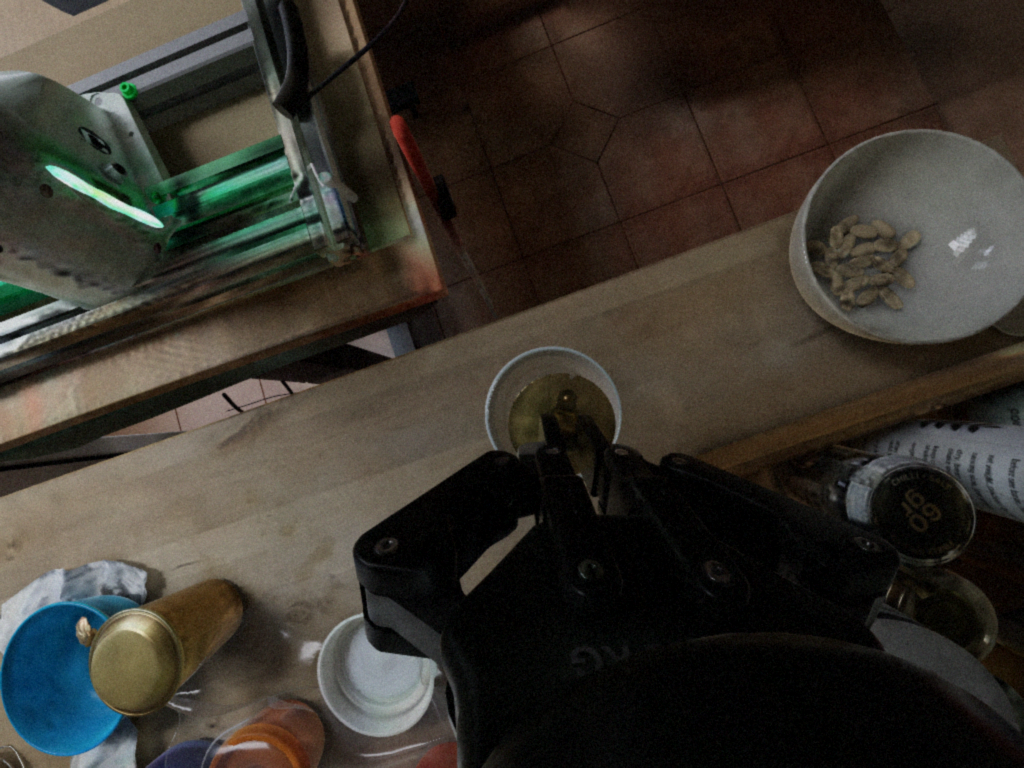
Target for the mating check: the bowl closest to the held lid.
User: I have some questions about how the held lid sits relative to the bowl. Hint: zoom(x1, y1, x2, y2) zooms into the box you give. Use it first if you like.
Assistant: zoom(410, 260, 700, 550)
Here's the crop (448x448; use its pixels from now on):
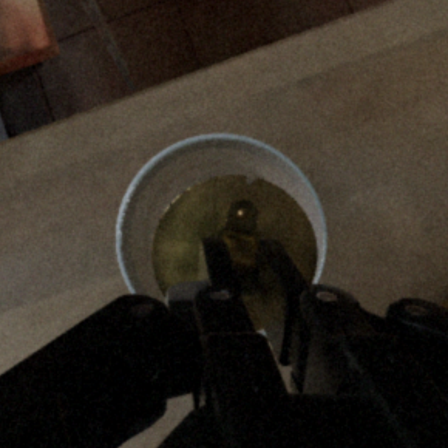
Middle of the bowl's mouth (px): (220,238)
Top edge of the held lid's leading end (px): (233,174)
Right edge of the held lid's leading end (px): (316,255)
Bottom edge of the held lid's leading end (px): (232,333)
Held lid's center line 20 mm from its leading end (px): (237,271)
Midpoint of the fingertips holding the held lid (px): (235,269)
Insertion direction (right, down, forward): [0.09, 0.06, 0.99]
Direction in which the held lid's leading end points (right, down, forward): [0.08, -0.15, 0.99]
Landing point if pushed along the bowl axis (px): (230,251)

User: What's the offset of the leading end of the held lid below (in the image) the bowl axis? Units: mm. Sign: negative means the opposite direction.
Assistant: 5.1

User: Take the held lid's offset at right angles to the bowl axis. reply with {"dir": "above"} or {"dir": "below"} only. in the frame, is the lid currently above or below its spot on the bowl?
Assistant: {"dir": "below"}

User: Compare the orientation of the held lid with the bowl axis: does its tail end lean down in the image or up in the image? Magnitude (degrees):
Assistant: Down, 12 degrees

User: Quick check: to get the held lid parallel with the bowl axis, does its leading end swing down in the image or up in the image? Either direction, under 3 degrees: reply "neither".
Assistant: Down
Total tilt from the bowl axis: 12 degrees
